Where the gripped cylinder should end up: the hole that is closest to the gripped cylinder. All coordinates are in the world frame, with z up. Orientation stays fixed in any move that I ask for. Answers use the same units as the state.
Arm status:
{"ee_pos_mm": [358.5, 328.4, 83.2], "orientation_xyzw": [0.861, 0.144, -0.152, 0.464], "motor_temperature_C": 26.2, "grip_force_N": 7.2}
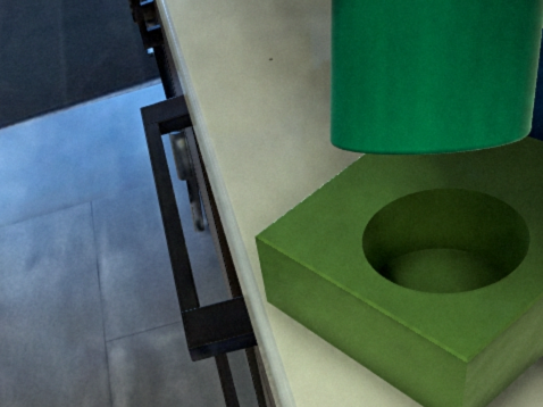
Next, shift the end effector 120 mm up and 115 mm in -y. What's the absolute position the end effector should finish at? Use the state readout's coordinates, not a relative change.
[358.5, 213.4, 203.2]
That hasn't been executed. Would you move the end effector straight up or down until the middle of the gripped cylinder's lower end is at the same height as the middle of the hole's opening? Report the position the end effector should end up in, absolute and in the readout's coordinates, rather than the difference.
[358.5, 328.4, 51.2]
